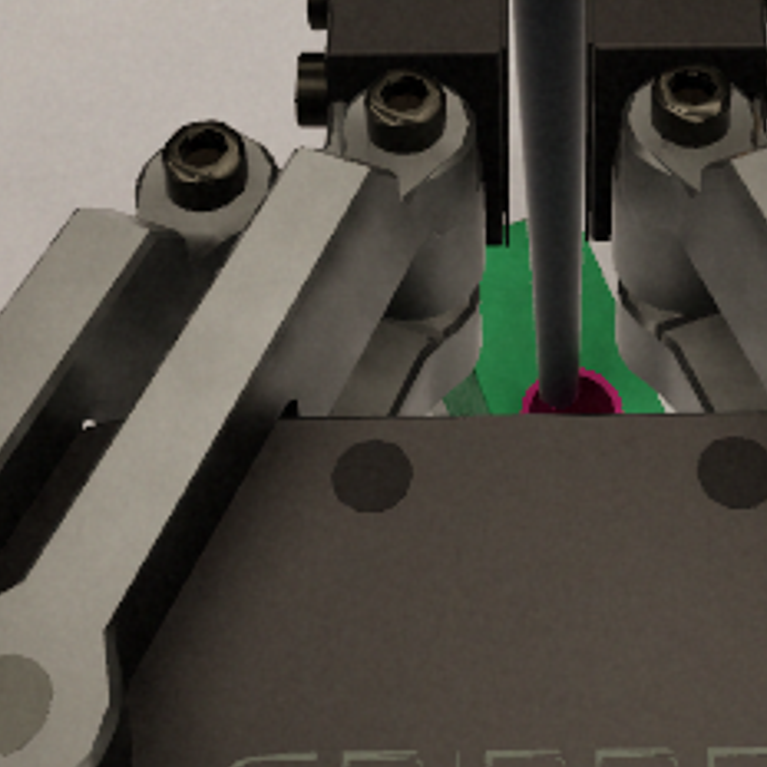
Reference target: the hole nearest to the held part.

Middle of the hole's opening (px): (572, 414)
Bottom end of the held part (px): (559, 392)
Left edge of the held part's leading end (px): (539, 392)
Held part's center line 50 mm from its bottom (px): (554, 192)
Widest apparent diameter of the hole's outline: 87 px
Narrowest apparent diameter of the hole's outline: 80 px
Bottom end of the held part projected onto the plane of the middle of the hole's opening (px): (559, 397)
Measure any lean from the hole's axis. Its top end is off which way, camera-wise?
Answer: Toward the camera.
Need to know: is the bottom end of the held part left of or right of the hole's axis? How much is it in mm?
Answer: Left, 1.7 mm
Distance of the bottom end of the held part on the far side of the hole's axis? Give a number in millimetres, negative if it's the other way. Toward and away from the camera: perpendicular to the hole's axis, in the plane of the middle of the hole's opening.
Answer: 2.4
